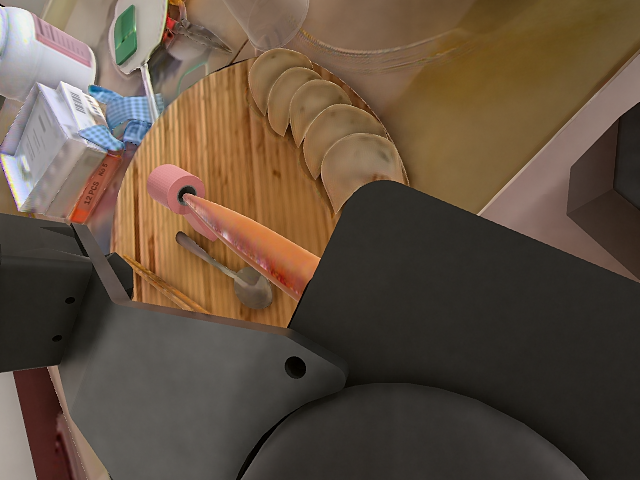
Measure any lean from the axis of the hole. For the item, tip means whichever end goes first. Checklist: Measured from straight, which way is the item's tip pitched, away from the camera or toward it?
The tip is pitched 6° away from the camera.
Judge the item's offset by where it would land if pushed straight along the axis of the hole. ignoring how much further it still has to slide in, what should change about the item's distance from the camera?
make it farther
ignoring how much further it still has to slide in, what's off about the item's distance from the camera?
it's too close
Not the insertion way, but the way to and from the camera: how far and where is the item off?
3.7 mm too close to the camera
